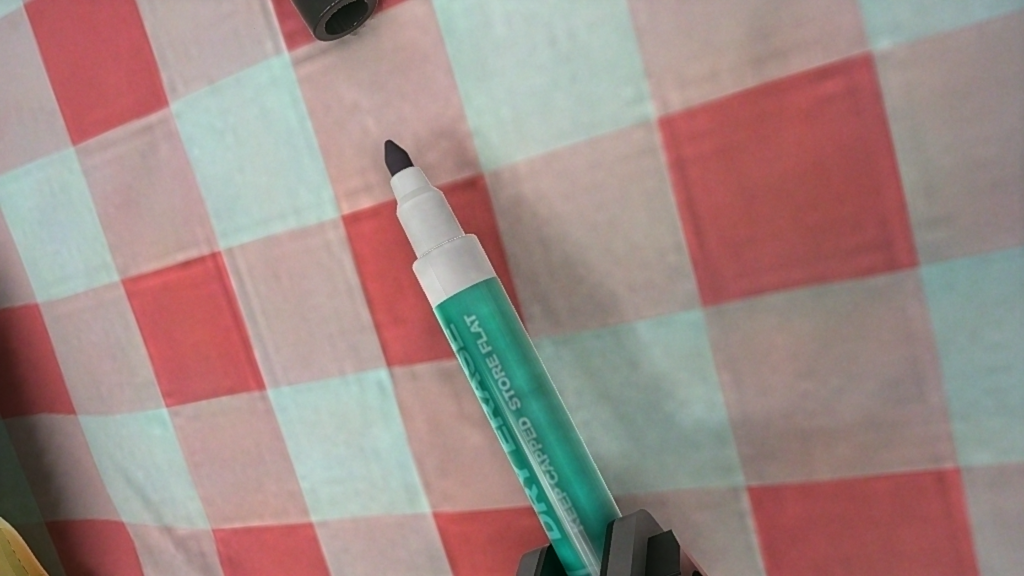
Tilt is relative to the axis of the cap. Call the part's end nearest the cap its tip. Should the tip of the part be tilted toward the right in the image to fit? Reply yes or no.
no

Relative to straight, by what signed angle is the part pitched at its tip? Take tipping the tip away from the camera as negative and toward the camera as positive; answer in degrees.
-5°

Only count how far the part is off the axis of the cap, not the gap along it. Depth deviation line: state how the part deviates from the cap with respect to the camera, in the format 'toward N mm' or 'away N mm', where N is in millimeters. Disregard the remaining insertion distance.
toward 5.3 mm

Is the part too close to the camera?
Yes.

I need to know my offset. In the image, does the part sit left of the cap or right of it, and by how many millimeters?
Left of it, 7.6 mm

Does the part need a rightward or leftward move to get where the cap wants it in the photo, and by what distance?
Rightward, 7.6 mm

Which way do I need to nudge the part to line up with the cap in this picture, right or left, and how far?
Right, 7.6 mm
